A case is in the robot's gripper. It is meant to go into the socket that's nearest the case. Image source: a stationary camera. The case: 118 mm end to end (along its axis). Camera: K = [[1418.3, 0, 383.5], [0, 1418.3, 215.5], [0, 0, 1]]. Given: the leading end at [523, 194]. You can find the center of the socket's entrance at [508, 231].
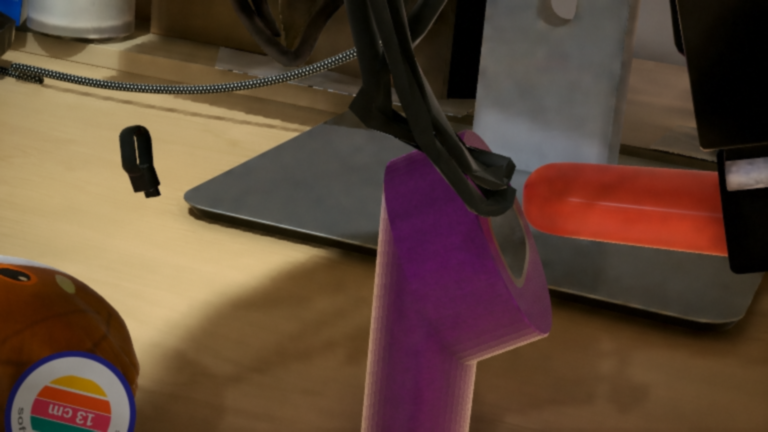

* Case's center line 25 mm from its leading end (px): [604, 201]
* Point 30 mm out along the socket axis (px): [603, 195]
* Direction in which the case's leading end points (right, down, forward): [-0.97, -0.10, 0.21]
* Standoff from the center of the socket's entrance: 4.3 mm
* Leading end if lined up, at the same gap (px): [522, 226]
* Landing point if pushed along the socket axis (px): [510, 199]
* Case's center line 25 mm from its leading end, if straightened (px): [598, 164]

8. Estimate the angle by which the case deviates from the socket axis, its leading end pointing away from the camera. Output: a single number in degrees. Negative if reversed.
-3

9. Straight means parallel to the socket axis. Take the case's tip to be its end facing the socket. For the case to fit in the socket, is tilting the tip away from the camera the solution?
Yes

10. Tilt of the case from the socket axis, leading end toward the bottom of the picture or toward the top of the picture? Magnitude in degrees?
27° up

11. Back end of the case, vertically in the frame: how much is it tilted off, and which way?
27°, down

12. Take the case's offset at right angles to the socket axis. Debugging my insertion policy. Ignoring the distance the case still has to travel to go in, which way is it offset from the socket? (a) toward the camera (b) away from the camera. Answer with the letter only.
b

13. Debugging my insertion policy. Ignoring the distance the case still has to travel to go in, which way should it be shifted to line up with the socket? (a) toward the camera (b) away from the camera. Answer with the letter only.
a
